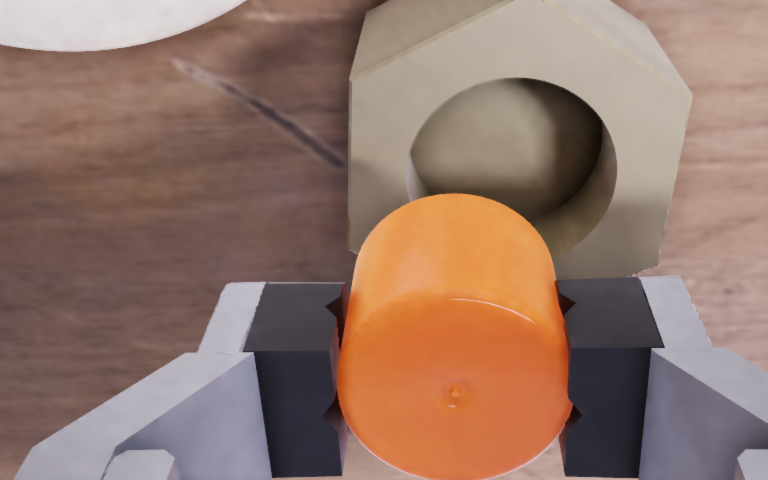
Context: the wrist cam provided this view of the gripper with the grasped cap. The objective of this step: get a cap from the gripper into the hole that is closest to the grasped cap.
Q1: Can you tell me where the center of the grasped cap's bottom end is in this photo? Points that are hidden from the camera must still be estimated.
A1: (453, 283)

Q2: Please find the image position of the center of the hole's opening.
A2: (510, 177)

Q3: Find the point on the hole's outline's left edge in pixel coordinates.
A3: (406, 187)

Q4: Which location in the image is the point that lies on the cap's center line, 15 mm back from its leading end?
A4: (454, 347)

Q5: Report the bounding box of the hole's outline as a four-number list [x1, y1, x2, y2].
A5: [406, 77, 617, 267]

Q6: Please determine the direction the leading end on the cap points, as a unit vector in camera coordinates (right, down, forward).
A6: [0.06, -0.46, 0.89]

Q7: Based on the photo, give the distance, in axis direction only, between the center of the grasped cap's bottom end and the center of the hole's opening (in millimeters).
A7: 25.4 mm

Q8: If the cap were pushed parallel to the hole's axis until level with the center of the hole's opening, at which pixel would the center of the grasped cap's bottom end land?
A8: (451, 197)

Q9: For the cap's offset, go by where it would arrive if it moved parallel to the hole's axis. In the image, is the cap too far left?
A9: Yes

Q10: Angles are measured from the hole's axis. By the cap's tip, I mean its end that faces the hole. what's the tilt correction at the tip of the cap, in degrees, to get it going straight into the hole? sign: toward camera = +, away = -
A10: +2°

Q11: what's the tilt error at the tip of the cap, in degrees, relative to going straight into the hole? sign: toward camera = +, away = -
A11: -2°

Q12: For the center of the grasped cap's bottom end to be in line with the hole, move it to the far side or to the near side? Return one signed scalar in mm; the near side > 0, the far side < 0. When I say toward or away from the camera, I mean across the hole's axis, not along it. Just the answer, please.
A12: +2.6
